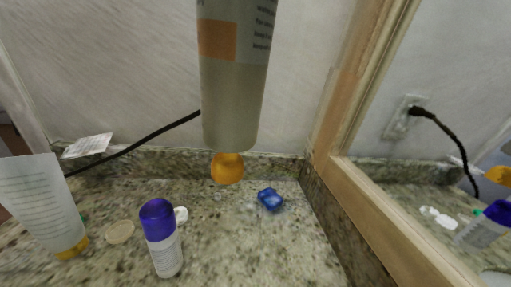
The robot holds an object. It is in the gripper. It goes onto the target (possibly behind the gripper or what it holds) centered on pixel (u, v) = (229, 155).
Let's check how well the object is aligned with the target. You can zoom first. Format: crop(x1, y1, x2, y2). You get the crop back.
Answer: crop(170, 50, 300, 180)
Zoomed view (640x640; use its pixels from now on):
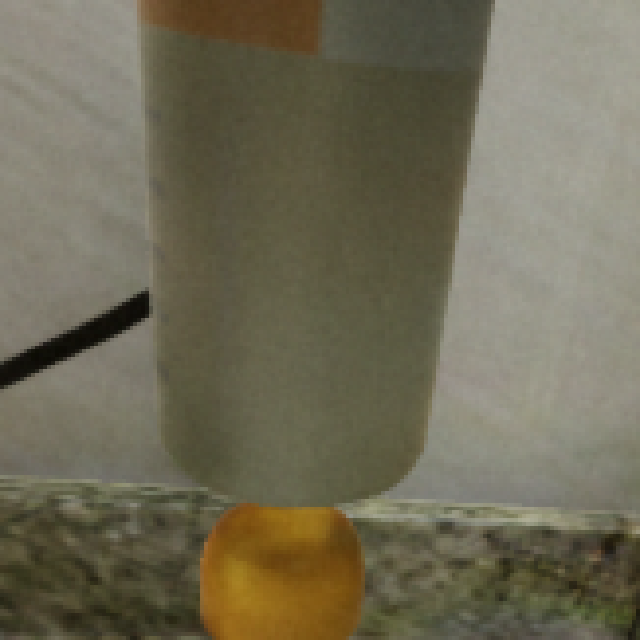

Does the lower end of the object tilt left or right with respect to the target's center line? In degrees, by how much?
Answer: 1° right

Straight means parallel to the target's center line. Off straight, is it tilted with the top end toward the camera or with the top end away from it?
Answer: Top toward

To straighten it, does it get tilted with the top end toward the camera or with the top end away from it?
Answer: Top away

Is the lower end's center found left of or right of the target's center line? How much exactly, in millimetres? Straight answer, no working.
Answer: 0.6 mm left
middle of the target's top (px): (292, 517)
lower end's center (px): (294, 439)
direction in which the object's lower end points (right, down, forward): [-0.13, 0.85, 0.51]
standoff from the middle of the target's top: 18.7 mm
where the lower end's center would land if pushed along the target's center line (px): (289, 517)
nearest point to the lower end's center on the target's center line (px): (298, 439)
